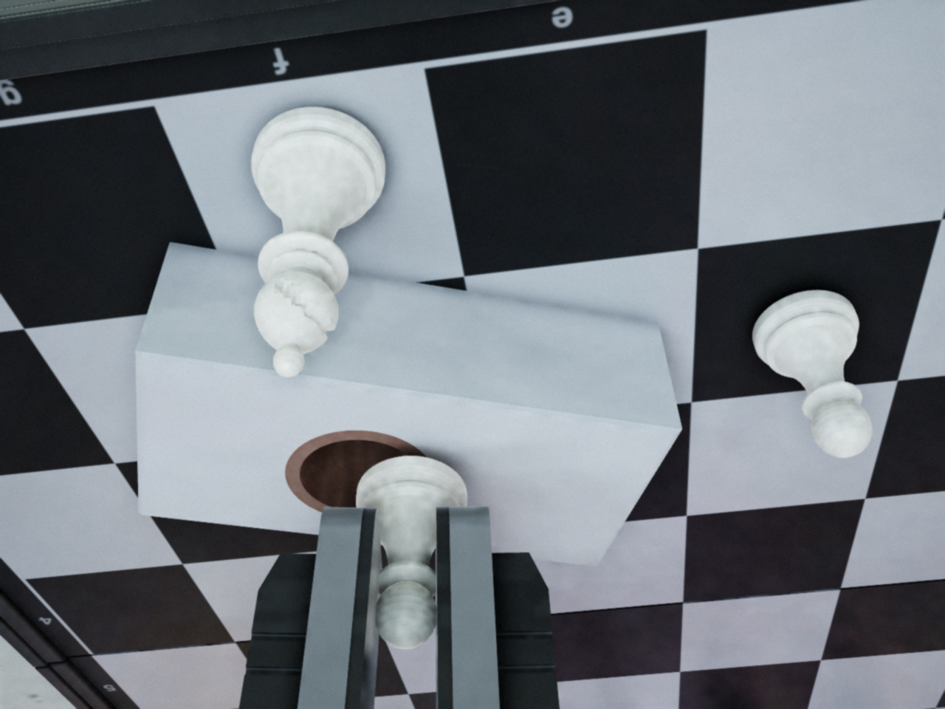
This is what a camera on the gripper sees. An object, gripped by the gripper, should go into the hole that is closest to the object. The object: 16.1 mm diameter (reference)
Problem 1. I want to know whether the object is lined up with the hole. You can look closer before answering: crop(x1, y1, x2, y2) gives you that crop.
crop(170, 289, 590, 709)
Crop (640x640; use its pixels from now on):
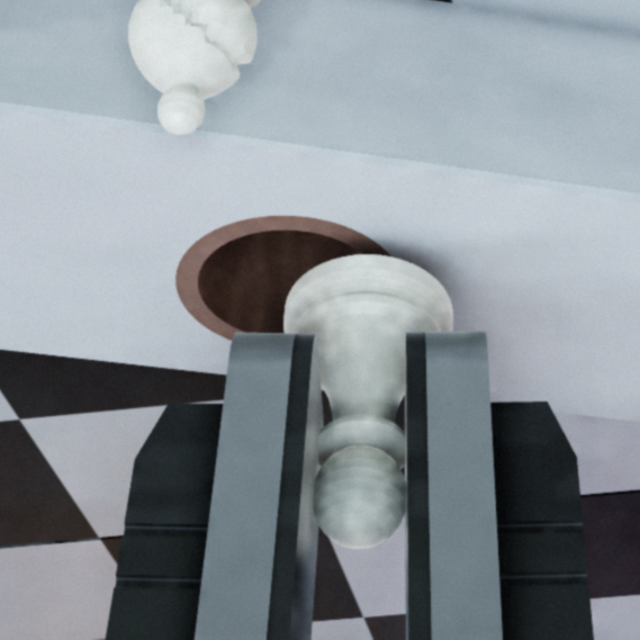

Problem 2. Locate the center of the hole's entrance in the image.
(290, 287)

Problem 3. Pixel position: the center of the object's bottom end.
(369, 308)

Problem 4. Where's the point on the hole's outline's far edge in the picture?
(289, 340)

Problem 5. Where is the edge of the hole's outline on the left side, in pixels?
(197, 284)

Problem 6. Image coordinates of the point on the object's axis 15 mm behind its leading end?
(362, 434)

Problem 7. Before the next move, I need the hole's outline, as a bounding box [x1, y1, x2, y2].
[197, 230, 381, 340]

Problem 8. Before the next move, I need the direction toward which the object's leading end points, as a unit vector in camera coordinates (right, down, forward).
[-0.01, -0.63, 0.77]

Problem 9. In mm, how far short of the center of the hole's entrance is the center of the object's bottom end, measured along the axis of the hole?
3.6 mm

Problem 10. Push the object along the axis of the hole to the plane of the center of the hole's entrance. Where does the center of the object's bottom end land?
(370, 278)

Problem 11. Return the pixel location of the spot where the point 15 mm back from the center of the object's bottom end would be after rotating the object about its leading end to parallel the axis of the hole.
(365, 445)

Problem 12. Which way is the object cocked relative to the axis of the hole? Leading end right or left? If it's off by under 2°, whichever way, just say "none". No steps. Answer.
none

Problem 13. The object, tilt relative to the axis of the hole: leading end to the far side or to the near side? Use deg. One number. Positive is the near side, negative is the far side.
-7

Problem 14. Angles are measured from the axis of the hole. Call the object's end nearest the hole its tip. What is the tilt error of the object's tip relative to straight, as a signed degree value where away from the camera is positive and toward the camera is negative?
+7°

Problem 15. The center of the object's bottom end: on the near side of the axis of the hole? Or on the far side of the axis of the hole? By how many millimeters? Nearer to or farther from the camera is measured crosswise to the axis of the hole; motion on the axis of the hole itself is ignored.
near side, 2.1 mm

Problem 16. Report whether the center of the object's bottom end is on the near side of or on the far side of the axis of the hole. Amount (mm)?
near side, 2.1 mm

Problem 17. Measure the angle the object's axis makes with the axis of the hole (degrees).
7°
